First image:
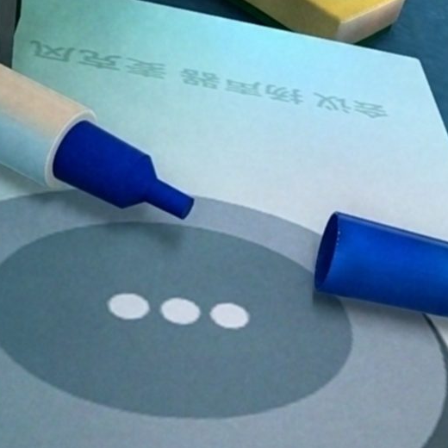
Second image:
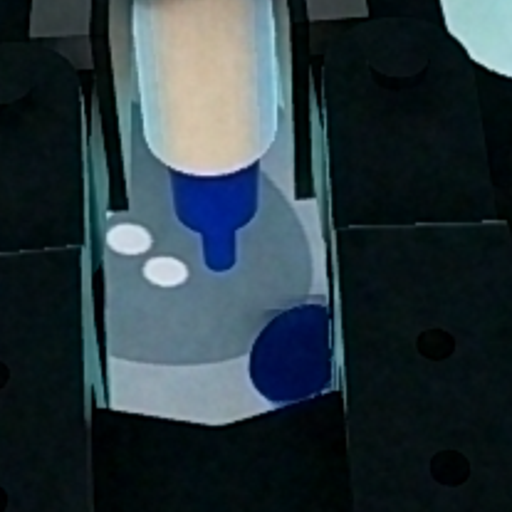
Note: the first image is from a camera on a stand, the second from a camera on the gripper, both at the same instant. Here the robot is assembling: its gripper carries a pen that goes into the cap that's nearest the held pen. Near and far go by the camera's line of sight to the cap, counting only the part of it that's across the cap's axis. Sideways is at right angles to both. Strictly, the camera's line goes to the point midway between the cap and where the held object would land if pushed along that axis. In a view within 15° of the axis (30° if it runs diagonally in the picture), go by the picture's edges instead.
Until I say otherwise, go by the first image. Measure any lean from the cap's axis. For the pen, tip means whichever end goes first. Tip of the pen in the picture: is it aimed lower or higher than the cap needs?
lower

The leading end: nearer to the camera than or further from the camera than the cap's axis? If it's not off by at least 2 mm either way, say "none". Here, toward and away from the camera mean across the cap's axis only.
none

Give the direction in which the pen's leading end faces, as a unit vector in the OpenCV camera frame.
[0.89, 0.45, -0.11]

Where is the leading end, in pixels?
(187,208)

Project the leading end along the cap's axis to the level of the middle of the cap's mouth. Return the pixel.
(329,242)

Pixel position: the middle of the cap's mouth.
(326,251)

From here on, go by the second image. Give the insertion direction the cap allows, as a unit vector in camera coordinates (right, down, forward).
[0.40, 0.70, 0.59]

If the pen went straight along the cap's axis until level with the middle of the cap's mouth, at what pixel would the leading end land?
(300,366)

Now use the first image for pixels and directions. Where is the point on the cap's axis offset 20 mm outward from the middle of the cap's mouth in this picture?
(210,223)

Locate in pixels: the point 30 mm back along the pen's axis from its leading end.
(32,129)

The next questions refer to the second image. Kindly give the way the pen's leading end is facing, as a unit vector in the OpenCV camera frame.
[0.03, 0.80, 0.60]

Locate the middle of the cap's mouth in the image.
(298,352)

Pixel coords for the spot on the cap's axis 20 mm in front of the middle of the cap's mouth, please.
(233,264)

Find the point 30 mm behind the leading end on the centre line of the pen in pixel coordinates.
(207,77)

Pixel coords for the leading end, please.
(220,258)

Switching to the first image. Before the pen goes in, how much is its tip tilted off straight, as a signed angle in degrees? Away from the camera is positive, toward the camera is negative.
-17.7°
